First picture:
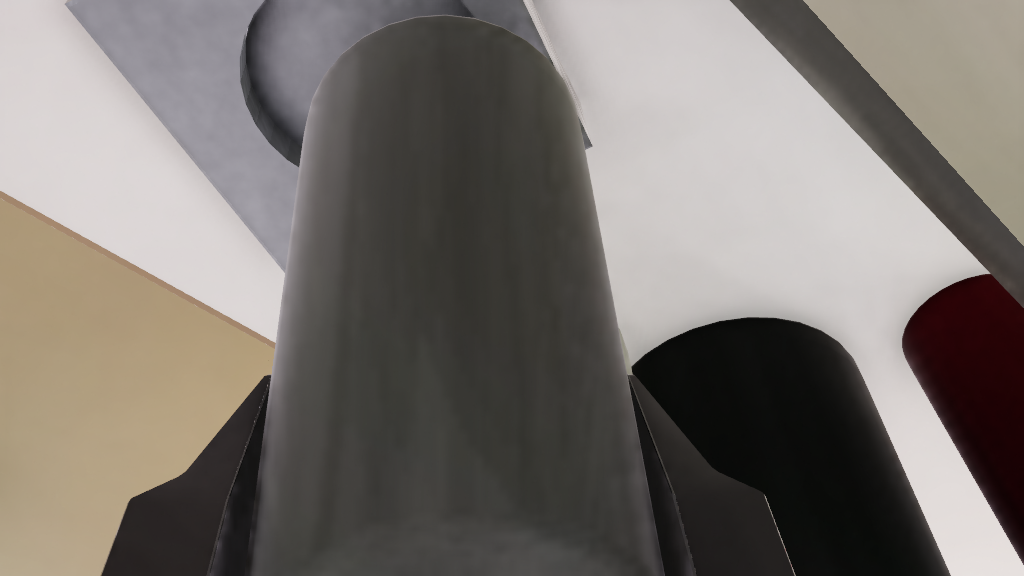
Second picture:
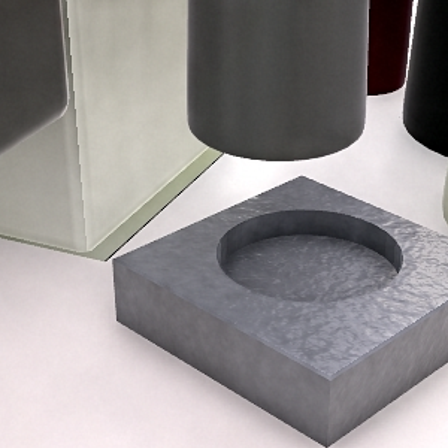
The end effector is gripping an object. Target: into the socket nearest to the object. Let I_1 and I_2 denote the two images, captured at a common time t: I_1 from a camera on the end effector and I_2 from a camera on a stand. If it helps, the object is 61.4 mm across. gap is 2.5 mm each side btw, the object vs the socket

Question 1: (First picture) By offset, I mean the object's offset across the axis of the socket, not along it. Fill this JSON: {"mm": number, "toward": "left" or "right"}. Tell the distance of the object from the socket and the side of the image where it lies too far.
{"mm": 19, "toward": "right"}
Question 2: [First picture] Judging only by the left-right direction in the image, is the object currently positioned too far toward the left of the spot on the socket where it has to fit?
No
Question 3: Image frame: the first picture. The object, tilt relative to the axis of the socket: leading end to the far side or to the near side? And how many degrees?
0°
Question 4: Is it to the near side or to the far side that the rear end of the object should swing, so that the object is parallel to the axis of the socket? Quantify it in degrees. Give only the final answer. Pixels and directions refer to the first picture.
0°
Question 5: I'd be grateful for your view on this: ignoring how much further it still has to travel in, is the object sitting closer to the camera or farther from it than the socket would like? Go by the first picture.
closer
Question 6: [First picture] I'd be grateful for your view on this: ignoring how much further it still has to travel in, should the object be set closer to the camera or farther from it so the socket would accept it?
farther
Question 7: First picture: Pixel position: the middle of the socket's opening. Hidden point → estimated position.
[369, 83]
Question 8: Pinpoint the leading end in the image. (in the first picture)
[444, 141]
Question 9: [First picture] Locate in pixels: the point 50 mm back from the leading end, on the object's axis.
[448, 276]
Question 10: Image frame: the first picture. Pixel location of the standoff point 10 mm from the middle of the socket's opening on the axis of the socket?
[367, 101]
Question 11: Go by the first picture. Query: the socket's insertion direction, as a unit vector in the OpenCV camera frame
[-0.08, -0.63, 0.77]
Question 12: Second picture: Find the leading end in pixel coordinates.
[276, 125]
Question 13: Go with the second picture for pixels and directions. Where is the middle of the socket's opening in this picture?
[309, 252]
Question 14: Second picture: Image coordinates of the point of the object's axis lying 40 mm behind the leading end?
[278, 13]
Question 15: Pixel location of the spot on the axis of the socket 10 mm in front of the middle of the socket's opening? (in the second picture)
[310, 227]
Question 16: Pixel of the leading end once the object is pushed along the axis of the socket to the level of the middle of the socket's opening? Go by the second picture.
[274, 231]
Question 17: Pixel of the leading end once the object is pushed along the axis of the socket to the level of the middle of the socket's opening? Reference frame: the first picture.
[440, 60]
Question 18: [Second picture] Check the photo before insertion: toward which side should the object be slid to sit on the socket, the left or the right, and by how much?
The right, 13 mm
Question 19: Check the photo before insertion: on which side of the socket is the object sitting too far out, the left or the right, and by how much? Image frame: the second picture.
The left, 13 mm
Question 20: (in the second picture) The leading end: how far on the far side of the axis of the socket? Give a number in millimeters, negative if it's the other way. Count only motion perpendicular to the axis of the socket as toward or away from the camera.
15
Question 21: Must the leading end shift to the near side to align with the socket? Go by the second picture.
yes
